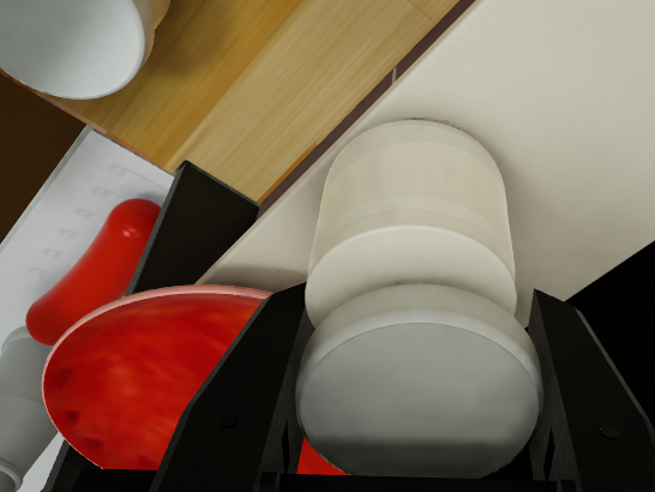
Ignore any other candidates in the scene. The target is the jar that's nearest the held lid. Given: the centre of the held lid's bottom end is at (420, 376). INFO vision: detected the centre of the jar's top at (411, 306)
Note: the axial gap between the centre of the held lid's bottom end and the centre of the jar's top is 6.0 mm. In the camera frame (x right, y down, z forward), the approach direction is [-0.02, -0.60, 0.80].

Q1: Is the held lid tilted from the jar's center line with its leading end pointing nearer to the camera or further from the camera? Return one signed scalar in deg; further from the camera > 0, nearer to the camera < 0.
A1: 8
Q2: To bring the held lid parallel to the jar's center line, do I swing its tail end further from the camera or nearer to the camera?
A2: further
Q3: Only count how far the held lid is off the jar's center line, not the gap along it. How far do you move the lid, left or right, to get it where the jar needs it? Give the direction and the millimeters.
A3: 2.1 mm left
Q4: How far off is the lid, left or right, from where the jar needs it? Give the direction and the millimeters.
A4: 2.1 mm right
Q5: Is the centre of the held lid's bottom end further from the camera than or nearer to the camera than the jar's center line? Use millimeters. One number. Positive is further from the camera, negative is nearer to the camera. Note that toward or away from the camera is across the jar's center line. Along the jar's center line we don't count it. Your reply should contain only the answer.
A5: 12.7
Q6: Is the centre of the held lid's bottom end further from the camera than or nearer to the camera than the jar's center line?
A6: further
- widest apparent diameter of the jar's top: 211 px
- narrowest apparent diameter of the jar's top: 143 px
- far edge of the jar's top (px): (410, 373)
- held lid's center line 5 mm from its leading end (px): (420, 397)
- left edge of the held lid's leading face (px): (301, 374)
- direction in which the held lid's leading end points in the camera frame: [-0.02, -0.49, 0.87]
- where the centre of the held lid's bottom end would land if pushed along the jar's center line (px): (421, 351)
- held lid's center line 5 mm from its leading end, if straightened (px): (420, 399)
